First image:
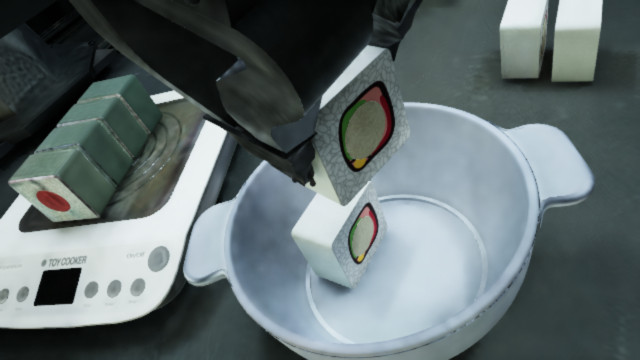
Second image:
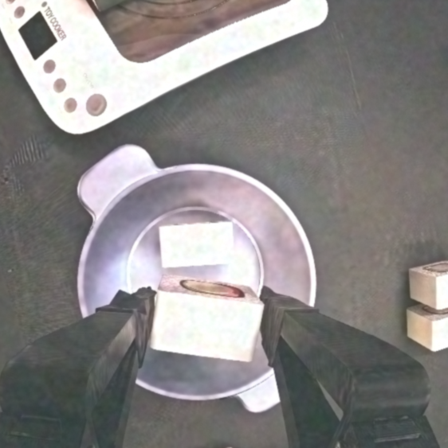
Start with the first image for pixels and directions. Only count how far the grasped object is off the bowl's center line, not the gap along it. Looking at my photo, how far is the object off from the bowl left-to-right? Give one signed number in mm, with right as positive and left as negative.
+2 mm

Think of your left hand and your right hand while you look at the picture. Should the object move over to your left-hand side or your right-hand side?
It should move over to the left-hand side.

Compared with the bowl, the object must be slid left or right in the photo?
Left

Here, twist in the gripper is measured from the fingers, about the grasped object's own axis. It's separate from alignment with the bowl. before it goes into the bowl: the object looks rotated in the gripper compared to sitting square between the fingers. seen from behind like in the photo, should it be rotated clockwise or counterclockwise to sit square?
counterclockwise

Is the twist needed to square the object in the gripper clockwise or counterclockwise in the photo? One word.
counterclockwise

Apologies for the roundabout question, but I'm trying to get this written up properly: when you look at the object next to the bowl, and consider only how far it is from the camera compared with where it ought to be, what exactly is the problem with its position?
It's too close to the camera

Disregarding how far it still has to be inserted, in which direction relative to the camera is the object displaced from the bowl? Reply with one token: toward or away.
toward

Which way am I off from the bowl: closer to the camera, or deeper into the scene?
Closer to the camera.
